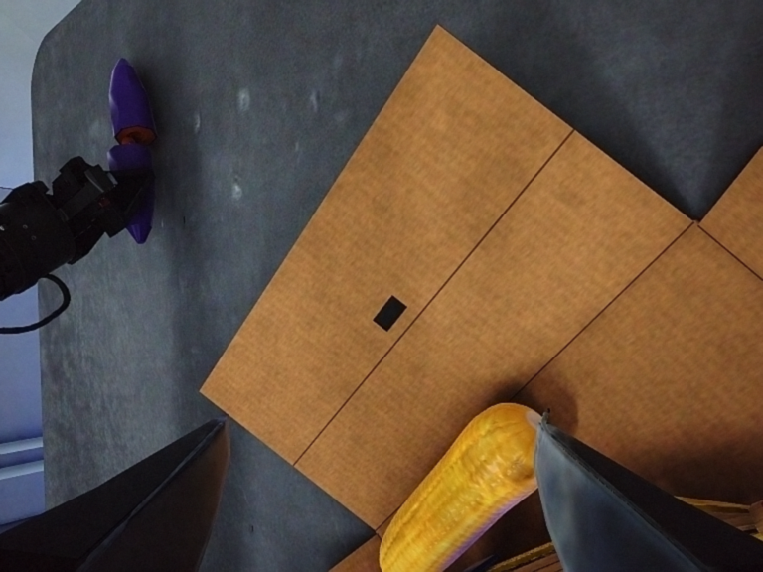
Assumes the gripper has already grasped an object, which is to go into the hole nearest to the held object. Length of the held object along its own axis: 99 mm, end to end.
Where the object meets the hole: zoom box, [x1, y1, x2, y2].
[70, 90, 170, 190]
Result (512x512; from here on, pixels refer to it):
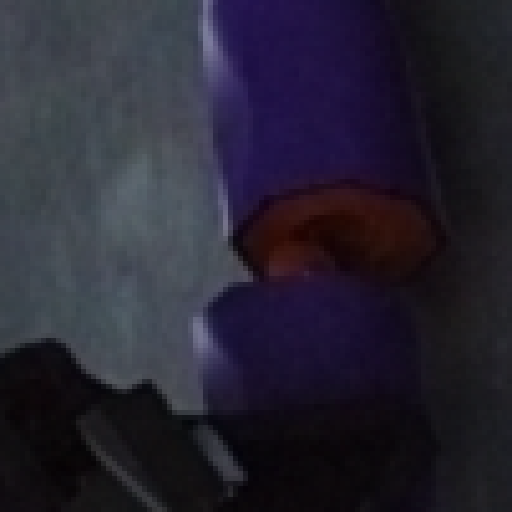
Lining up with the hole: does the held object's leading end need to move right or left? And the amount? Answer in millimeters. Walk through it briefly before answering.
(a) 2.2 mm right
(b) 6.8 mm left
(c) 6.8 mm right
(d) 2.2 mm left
Leading end at (298, 243), hole at (340, 240)
Gap along the axis ≈ 0.6 mm
Pushed straight in, it lands at (297, 240)
Its miss has a component of 42.1 px left
Scale that way ≈ 6.17 px/mm
Offset = 42.1 / 6.17 = 6.8 mm
Answer: c
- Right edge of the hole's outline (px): (391, 236)
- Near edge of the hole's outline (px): (335, 212)
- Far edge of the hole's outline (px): (345, 268)
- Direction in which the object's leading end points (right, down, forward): [-0.20, -0.95, 0.21]
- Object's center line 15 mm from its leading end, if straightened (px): (312, 319)
